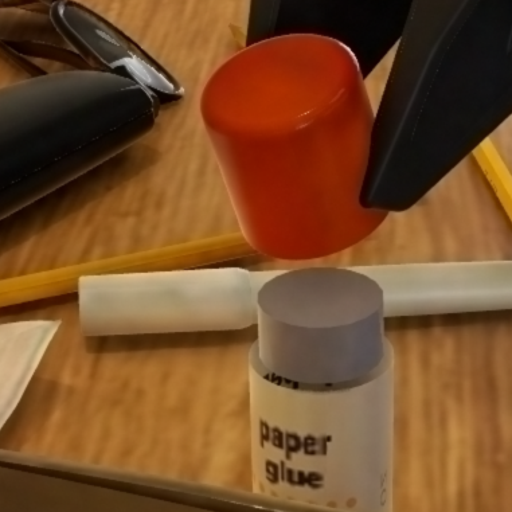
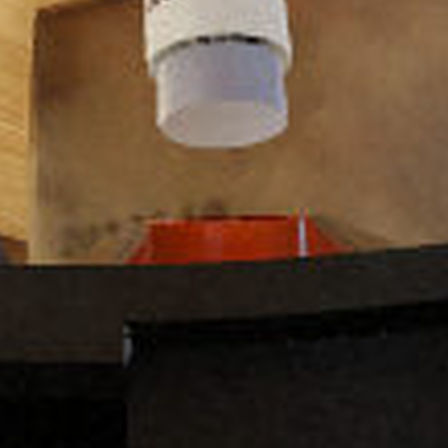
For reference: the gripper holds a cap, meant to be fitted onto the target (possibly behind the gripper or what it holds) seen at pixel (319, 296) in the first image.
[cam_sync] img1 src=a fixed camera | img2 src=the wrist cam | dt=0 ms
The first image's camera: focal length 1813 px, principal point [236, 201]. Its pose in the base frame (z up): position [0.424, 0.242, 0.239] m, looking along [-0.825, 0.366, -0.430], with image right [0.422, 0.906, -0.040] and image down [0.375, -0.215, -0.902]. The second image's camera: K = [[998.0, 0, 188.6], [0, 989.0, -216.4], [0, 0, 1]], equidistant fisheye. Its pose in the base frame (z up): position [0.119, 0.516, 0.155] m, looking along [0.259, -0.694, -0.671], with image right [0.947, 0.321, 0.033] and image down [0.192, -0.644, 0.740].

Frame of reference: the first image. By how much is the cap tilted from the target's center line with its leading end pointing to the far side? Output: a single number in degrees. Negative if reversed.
+13
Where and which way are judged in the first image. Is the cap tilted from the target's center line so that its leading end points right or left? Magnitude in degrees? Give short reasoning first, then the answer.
Leading end at [317, 206]
20 mm back along its center line: [286, 114]
If it were straight, that would be at [315, 97]
The difference has a component of 28.9 px left
At about 6.14 px/mm, that's 28.9 / 6.14 = 4.7 mm
Its tail end leans asin(4.7 / 20) = 14° that way, so its leading end points right
=> right, 14°
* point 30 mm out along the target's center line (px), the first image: [316, 137]
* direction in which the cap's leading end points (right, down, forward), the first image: [0.28, 0.75, 0.60]
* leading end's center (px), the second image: [228, 218]
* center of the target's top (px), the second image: [223, 125]
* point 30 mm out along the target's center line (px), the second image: [232, 292]
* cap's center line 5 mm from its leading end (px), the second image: [229, 248]
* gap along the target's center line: 17.1 mm
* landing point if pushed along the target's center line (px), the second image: [223, 125]
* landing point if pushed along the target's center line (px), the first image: [319, 296]
